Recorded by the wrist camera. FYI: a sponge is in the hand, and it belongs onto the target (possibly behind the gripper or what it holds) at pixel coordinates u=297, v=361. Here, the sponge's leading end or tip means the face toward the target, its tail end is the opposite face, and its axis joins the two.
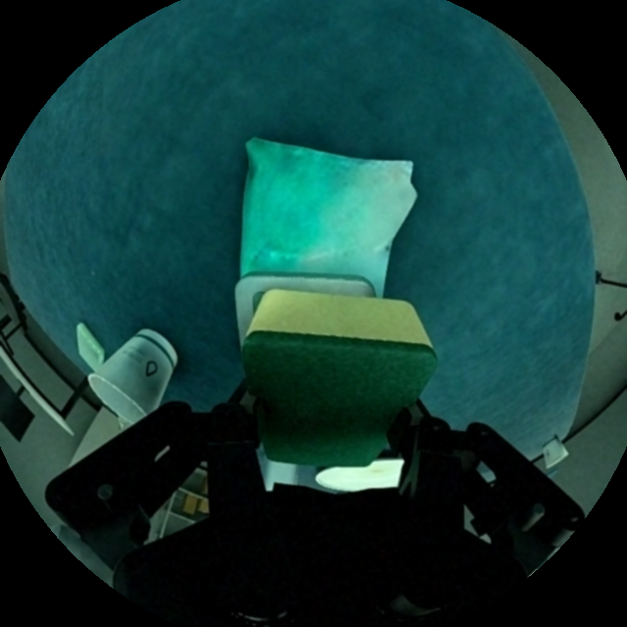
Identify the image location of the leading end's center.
(328, 379)

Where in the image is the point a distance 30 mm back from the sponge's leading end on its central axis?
(326, 428)

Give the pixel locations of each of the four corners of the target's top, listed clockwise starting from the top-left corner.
(224, 271), (379, 283), (344, 414), (250, 403)

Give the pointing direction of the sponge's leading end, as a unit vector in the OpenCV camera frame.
[0.07, -0.56, 0.83]

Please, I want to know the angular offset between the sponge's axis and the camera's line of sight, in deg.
50 deg

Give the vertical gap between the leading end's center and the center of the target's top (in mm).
9.5 mm

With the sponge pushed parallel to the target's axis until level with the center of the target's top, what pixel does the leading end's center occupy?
(329, 366)

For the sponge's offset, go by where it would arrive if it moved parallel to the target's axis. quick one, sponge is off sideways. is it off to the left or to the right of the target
to the right

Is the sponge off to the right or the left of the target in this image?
The right

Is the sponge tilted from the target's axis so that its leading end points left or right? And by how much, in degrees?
left, 1 deg

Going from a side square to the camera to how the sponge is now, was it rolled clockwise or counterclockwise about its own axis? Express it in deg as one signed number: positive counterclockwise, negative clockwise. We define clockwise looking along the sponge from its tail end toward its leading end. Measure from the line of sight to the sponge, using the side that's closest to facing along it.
-5

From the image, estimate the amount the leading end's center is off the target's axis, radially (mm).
18.1 mm
